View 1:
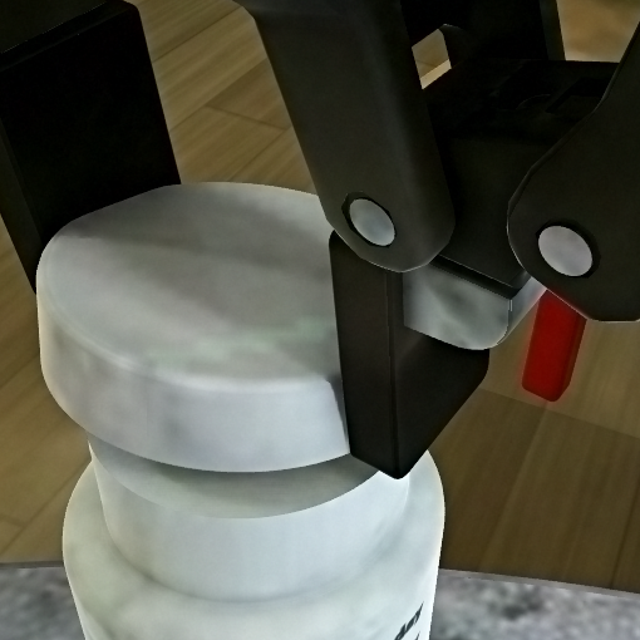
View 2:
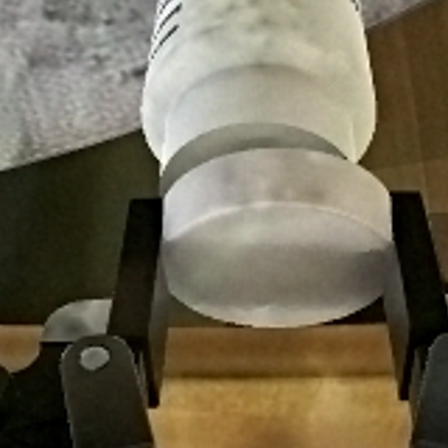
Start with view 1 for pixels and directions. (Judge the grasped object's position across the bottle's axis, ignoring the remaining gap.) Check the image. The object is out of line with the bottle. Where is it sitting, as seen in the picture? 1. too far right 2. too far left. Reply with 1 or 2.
2
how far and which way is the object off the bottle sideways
0.9 mm left
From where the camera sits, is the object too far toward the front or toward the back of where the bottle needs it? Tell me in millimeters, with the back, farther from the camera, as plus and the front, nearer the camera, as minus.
+4.3 mm
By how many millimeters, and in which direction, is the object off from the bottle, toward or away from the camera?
4.3 mm away from the camera
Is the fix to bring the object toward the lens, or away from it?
Toward the lens, 4.3 mm.
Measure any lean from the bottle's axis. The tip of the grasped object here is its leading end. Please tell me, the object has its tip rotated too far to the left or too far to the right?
Too far to the left.
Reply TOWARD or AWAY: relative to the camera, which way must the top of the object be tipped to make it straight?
TOWARD
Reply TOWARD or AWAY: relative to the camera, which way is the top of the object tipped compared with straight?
AWAY
